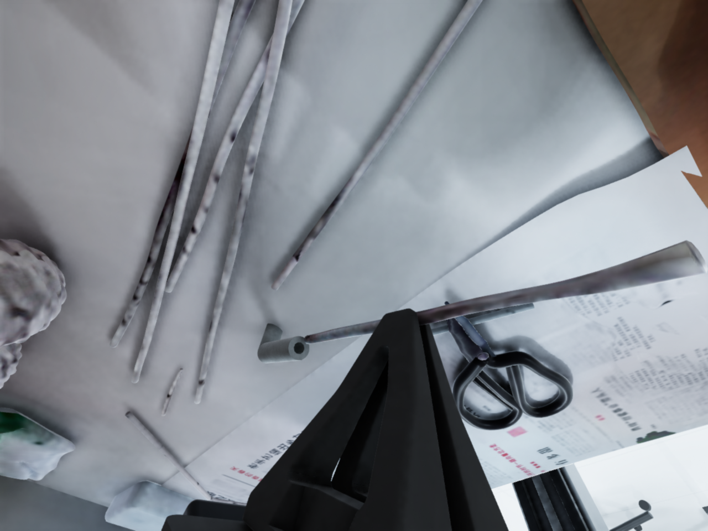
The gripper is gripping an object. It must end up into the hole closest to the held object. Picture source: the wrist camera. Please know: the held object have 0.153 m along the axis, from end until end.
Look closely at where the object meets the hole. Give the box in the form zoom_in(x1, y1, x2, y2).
zoom_in(260, 300, 360, 400)
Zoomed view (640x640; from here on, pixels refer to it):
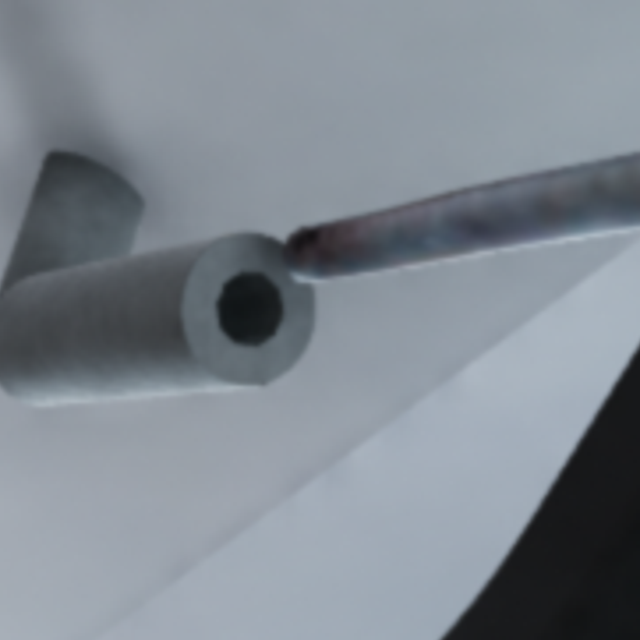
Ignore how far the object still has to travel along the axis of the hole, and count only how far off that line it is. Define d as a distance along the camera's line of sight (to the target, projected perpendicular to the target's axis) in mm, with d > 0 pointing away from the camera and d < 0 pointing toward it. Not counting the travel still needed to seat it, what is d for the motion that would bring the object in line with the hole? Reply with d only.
-5
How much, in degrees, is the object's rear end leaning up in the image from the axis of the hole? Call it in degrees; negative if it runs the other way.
+0.6
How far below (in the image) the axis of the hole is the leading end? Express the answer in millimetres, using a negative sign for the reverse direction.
-4
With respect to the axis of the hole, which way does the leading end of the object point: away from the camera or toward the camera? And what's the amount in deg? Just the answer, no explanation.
away, 0.4°
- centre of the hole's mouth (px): (250, 308)
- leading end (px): (305, 255)
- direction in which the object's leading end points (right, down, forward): [-0.59, 0.28, 0.76]
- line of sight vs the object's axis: 28.9°
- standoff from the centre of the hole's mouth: 2 mm
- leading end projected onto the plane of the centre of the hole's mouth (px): (296, 256)
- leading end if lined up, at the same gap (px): (259, 307)
